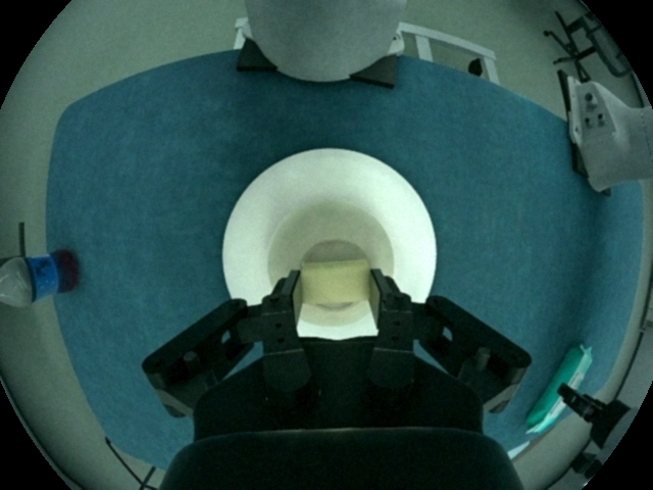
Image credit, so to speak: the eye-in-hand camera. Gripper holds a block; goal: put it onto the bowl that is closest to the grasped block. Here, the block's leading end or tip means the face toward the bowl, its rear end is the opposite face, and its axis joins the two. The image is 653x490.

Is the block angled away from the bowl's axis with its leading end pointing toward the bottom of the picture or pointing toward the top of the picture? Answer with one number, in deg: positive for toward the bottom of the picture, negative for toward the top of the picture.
-6
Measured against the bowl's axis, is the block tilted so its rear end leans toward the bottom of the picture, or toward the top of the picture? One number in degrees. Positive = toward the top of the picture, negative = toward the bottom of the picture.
-6
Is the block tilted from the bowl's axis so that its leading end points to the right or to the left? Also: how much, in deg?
right, 4°
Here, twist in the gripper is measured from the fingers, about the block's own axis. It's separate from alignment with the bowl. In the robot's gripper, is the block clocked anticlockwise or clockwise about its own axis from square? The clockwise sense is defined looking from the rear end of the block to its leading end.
anticlockwise
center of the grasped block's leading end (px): [335, 278]
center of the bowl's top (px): [335, 276]
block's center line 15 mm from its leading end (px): [335, 286]
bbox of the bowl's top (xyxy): [298, 239, 370, 309]
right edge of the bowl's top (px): [370, 275]
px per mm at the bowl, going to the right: 1.4
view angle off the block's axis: 19°
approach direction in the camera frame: [-0.05, -0.09, 0.99]
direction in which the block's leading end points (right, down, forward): [0.02, -0.20, 0.98]
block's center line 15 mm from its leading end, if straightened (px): [337, 283]
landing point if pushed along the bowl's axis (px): [334, 276]
